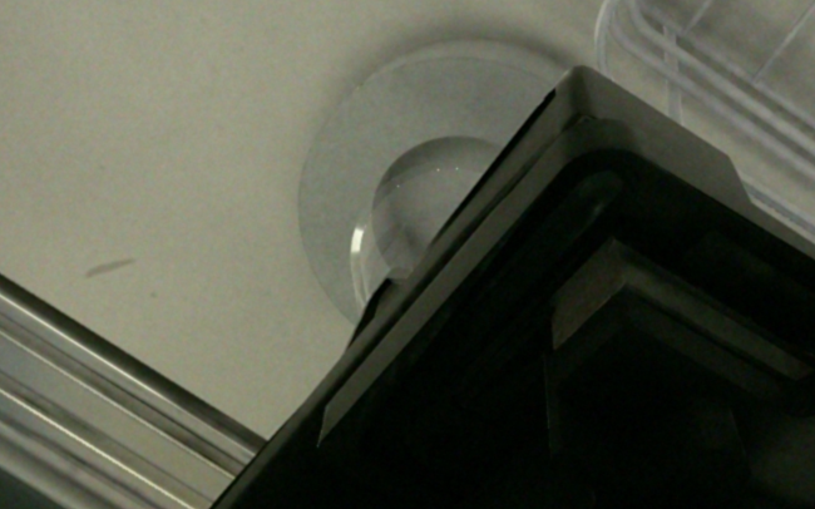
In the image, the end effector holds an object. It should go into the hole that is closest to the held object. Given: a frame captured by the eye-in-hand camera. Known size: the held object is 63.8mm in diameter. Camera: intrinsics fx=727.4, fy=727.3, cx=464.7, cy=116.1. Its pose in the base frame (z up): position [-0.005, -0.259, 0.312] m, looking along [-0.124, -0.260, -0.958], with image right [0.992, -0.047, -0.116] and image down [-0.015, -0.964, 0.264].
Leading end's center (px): (450, 254)
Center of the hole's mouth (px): (461, 223)
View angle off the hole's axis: 25 degrees
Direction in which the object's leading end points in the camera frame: [-0.12, -0.25, 0.96]
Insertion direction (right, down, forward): [0.12, -0.26, 0.96]
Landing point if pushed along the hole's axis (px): (460, 223)

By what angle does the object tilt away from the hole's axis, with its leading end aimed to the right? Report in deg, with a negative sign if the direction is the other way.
-12

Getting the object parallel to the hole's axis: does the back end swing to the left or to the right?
Left

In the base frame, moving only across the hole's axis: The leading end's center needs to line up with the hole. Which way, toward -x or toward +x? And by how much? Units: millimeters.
+x, 0.4 mm

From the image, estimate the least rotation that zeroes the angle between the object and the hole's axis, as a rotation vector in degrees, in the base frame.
[0, -13, 0]

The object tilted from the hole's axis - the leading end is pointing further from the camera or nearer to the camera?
Further

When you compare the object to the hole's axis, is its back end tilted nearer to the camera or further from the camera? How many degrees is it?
Nearer, 5 degrees

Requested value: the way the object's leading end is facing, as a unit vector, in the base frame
[-0.23, -0.01, -0.97]

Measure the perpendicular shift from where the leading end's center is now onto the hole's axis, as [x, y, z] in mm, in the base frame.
[0.4, -0.1, 0.0]
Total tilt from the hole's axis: 13 degrees
